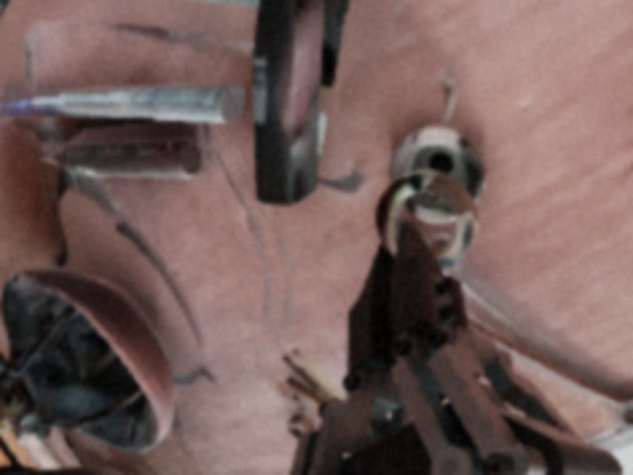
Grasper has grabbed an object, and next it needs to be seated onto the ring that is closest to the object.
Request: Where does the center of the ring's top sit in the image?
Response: [434, 178]
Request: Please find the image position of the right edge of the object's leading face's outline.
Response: [479, 222]
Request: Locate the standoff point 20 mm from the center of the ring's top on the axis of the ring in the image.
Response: [419, 195]
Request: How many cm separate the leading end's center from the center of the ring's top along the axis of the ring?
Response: Can't tell exactly at this size: probably 0.00 to 1.30 cm. A closer look would settle it.
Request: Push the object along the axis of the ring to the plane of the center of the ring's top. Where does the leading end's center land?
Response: [434, 212]
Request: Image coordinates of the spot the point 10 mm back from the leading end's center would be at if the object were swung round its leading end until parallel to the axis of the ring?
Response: [423, 227]
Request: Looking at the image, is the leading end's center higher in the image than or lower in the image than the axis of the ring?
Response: Lower
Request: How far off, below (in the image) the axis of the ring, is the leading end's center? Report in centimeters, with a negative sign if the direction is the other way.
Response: 1.41
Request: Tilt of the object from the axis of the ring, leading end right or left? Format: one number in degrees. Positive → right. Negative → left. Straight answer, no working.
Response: 1
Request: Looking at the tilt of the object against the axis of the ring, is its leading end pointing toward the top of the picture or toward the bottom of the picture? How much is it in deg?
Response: 5 degrees down
